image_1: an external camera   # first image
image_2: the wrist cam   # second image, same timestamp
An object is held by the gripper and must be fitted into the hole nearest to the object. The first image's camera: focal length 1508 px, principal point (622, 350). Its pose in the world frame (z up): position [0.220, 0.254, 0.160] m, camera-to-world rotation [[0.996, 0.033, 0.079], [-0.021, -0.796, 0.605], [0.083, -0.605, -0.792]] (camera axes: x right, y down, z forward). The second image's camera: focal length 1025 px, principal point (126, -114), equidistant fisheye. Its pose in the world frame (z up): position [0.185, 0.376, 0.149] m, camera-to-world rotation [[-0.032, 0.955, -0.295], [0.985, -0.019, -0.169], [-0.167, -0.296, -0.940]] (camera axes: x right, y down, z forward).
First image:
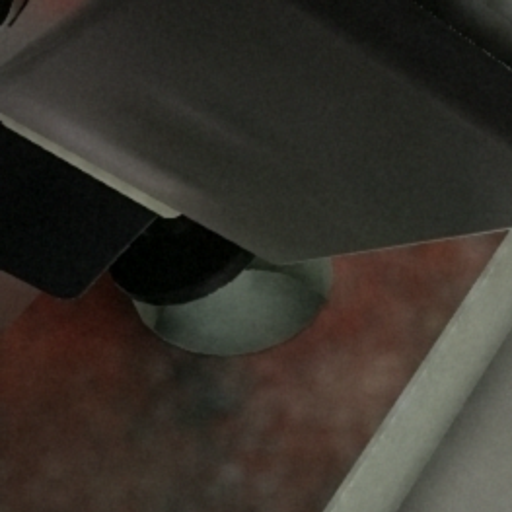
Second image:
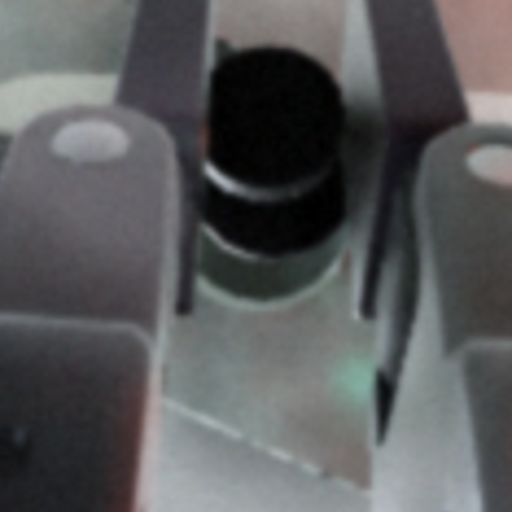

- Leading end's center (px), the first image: (194, 242)
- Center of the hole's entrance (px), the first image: (233, 276)
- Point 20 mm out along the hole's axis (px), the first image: (210, 157)
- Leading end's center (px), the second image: (273, 184)
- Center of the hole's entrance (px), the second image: (258, 218)
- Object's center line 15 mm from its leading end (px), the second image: (270, 138)
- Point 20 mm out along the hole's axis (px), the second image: (250, 222)
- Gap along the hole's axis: 3.8 mm
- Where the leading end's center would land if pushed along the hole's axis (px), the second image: (274, 184)
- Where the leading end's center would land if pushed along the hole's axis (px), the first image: (198, 263)

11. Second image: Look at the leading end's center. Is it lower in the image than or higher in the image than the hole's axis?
Higher

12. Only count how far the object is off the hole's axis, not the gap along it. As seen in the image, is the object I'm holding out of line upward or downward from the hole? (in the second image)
upward

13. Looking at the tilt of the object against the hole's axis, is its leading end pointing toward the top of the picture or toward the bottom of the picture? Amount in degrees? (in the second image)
19° down
